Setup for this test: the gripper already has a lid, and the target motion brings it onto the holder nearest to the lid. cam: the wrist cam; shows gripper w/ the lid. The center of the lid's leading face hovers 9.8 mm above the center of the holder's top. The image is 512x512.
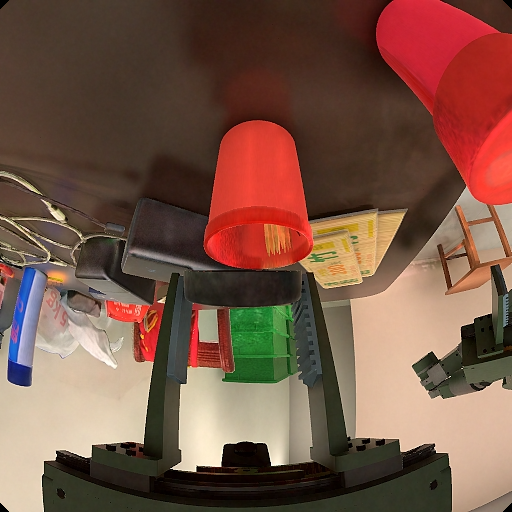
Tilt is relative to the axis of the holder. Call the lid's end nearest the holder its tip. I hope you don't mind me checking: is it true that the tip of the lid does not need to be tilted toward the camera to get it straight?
Yes
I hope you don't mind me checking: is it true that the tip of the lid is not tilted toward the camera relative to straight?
No
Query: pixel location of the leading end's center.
[242, 270]
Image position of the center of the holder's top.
[258, 250]
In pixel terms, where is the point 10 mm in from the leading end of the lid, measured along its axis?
[242, 293]
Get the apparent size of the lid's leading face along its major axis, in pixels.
118 px
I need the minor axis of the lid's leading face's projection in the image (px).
3 px
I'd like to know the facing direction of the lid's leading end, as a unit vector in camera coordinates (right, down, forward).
[0.00, -1.00, 0.05]
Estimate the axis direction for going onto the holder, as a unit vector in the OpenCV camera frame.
[0.00, -0.92, 0.40]
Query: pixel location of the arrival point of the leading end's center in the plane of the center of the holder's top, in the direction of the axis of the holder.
[243, 251]
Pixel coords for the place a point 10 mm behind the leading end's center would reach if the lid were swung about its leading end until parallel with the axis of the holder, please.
[242, 292]
